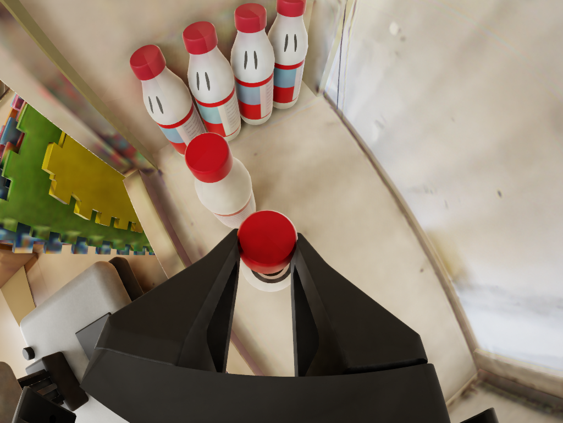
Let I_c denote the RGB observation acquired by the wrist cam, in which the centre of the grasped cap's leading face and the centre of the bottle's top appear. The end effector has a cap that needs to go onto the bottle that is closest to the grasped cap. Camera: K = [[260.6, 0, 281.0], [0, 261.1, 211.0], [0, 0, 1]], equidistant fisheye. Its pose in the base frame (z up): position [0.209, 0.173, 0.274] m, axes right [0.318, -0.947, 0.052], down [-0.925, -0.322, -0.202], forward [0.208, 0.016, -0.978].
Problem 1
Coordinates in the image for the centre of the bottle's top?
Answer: [271, 260]
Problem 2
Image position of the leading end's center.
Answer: [266, 246]
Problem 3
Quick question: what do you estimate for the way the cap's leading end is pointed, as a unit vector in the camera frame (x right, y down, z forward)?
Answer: [-0.08, 0.40, 0.91]
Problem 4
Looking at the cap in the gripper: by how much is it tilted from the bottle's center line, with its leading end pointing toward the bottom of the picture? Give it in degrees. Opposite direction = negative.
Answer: 12
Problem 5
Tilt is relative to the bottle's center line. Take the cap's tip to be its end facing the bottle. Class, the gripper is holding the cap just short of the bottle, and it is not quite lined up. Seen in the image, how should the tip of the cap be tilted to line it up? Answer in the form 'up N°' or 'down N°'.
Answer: up 12°
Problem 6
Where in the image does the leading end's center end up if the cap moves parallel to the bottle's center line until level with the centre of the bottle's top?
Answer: [266, 247]
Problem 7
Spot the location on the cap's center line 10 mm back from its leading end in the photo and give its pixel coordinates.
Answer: [267, 239]
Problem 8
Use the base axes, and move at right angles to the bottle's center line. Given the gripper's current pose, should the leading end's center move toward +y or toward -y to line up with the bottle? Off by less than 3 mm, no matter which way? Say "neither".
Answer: -y
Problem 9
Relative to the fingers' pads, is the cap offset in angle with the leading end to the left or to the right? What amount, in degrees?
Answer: 0°
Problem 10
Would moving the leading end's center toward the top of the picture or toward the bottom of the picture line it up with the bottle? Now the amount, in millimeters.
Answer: 6.4 mm down
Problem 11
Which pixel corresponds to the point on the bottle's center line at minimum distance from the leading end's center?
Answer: [271, 260]
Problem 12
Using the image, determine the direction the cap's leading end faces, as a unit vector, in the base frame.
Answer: [-0.20, -0.04, -0.98]
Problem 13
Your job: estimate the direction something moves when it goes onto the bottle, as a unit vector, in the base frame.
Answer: [0.00, 0.00, -1.00]
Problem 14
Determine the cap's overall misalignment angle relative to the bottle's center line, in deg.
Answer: 12
